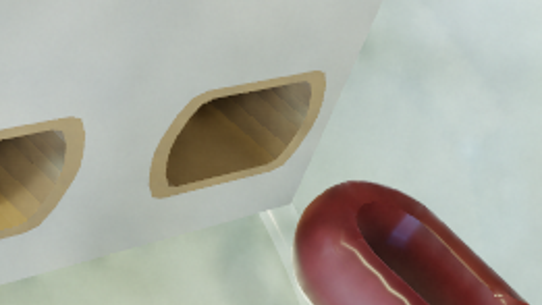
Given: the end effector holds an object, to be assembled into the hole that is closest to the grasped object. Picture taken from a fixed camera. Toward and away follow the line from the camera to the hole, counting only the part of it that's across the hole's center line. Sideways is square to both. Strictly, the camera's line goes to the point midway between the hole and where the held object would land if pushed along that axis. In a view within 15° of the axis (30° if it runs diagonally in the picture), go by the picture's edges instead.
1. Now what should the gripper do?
Swing the object's back end 4° up in the image and 9° towards the camera, pivoting on its leading end. Then push it straight in.
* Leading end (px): (315, 200)
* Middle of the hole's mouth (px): (240, 133)
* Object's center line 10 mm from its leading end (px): (381, 265)
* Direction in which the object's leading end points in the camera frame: [-0.68, -0.60, 0.42]
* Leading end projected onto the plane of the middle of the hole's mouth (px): (238, 134)
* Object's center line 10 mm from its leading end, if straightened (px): (382, 257)
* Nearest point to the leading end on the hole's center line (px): (318, 199)
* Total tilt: 10°
